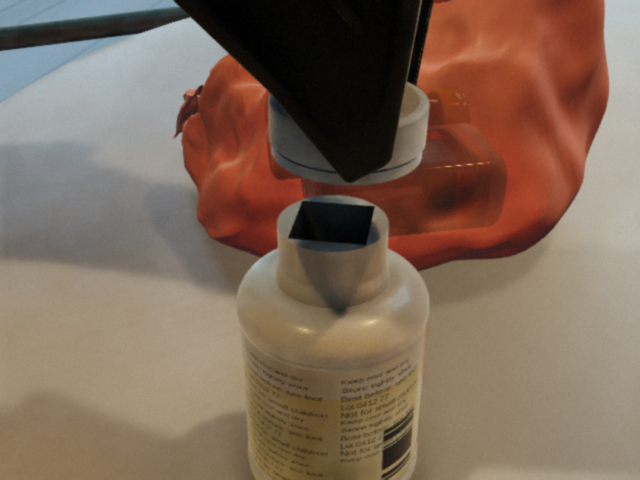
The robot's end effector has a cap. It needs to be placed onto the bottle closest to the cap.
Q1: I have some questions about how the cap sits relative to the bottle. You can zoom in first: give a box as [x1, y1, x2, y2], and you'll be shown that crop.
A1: [230, 80, 490, 340]
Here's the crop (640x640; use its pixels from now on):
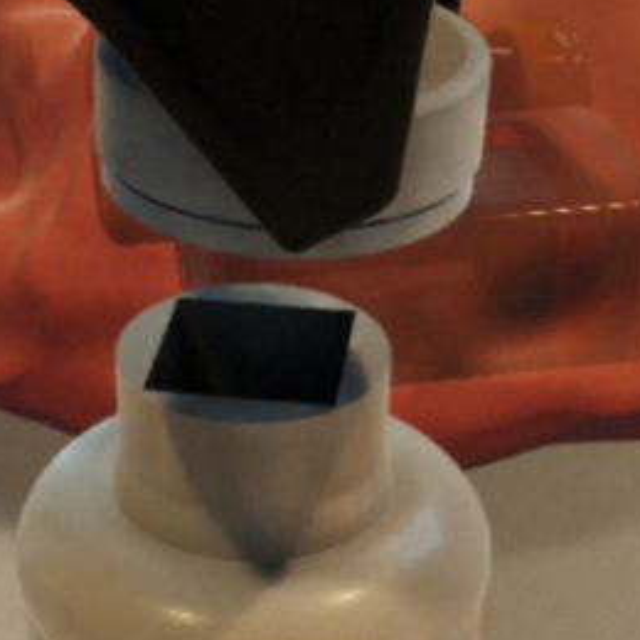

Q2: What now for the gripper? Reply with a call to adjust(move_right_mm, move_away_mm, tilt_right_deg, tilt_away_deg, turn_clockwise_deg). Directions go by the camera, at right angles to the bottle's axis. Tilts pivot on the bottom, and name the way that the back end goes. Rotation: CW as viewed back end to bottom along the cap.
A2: adjust(-3.5, 5.1, -2, 0, 0)

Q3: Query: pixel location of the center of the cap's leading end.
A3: (287, 172)

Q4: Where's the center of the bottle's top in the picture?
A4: (252, 349)

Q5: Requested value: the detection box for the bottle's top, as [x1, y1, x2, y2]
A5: [115, 283, 389, 422]

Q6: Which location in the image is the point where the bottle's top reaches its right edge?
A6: (392, 349)

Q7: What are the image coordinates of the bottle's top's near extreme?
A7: (251, 424)

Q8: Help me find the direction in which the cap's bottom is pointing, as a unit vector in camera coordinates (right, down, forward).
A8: [-0.02, 0.85, 0.53]

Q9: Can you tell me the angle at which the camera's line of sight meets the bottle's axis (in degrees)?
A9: 60

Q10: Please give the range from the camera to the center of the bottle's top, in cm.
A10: 21.3 cm

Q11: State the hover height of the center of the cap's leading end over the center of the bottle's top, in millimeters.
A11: 24.1

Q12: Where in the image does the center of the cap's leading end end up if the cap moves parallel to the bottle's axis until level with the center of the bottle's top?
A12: (284, 372)
